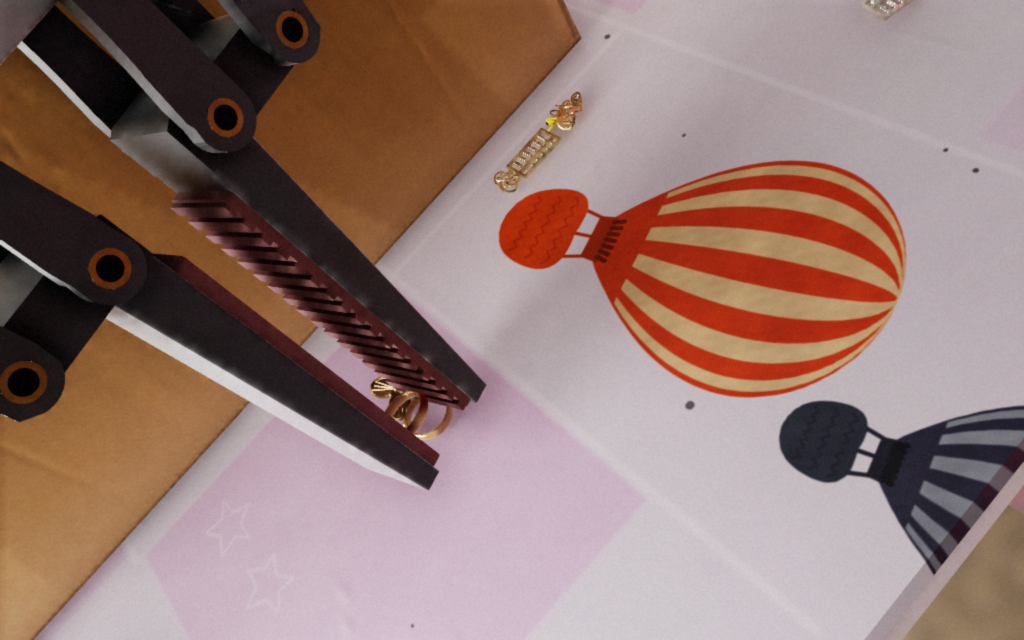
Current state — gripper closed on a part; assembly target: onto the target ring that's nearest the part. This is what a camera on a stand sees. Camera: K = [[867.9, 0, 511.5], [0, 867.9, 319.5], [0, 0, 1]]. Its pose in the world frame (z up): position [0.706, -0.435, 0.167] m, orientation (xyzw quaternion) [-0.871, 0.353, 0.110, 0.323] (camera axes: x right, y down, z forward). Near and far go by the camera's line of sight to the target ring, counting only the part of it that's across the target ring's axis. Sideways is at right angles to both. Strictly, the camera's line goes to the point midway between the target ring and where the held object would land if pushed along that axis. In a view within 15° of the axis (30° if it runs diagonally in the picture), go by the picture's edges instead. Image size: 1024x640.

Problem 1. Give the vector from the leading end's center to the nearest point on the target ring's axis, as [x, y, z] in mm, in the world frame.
[1.7, 6.4, 0.0]

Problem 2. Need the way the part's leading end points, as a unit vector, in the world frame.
[0.06, -0.27, -0.96]

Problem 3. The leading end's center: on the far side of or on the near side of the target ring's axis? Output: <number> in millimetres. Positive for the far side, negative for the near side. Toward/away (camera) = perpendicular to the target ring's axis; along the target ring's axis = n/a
-6

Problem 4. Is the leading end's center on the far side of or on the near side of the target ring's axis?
near side

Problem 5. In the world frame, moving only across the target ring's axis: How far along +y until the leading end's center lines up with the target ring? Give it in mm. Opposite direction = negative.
6

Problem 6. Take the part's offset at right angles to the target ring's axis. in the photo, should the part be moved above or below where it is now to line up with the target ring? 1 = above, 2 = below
1

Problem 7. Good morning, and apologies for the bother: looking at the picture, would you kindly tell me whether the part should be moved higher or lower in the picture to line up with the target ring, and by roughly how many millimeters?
Higher, by 3 mm

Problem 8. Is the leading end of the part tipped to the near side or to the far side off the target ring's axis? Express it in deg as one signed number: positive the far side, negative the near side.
-16

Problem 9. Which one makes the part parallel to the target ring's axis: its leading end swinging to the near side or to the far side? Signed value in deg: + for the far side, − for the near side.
16
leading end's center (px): [408, 416]
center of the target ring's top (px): [424, 413]
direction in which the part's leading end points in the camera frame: [0.59, 0.57, 0.57]
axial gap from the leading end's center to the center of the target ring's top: 11 mm
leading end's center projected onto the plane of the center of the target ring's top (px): [432, 435]
